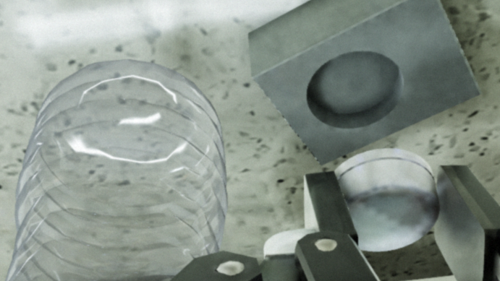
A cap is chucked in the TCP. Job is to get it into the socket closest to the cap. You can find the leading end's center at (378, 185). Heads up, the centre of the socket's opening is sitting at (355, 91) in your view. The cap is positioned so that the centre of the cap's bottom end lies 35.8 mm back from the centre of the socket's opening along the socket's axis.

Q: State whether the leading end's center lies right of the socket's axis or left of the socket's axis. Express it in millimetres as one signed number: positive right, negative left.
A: +0.2

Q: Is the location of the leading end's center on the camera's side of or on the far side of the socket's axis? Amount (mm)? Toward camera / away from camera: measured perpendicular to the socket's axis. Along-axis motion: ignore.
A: far side, 2.1 mm

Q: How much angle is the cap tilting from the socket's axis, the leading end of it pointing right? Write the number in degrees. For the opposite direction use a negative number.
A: +0.1

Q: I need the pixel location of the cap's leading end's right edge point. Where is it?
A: (433, 173)

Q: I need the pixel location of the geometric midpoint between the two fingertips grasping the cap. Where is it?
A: (383, 204)

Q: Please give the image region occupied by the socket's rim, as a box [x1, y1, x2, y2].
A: [306, 50, 403, 128]

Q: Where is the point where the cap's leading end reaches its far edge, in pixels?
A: (386, 218)

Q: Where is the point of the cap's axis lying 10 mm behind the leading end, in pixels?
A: (385, 215)

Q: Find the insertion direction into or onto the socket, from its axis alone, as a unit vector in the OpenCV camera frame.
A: [-0.08, -0.73, 0.68]

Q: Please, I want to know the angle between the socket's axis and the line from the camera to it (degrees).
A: 40.9°

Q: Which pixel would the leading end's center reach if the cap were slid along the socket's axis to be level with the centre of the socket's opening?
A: (357, 96)
